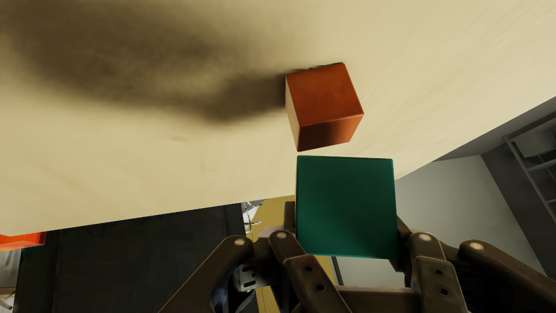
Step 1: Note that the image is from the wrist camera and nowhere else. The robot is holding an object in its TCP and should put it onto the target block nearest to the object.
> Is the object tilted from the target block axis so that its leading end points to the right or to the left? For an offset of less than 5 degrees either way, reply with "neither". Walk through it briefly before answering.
Leading end at [337, 165]
50 mm back along its center line: [337, 251]
If it were straight, that would be at [363, 250]
The difference has a component of 25.7 px to the left
At about 1.82 px/mm, that's 25.7 / 1.82 = 14.1 mm
Its rear end leans asin(14.1 / 50) = 16° that way, so its leading end points to the right
Final answer: Right

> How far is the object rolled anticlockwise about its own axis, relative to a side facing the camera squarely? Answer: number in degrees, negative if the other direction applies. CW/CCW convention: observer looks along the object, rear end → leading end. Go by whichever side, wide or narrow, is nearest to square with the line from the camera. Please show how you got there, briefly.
Across its leading end, its midline runs from [296, 164] to [379, 167]
Square to the camera, that would run from [296, 165] to [380, 165]
So it's rolled about 10° clockwise
Final answer: -10

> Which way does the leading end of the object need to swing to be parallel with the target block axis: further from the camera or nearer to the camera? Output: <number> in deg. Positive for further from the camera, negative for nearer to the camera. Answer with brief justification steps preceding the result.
If it were straight, the object would be seen about 74° from end-on
It's seen about 78° from end-on
Its rear end leans 78 - 74 = 4° further from the camera, so its leading end points nearer to the camera
Final answer: 4
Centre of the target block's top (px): [328, 135]
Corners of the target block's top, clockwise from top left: [299, 126], [366, 113], [350, 142], [296, 153]
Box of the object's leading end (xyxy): [295, 154, 394, 174]
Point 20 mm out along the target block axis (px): [336, 164]
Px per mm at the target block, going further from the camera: 0.6
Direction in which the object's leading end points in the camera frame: [0.05, -0.97, 0.24]
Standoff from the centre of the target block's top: 21.1 mm
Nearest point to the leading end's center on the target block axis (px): [337, 165]
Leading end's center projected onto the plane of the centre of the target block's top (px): [327, 135]
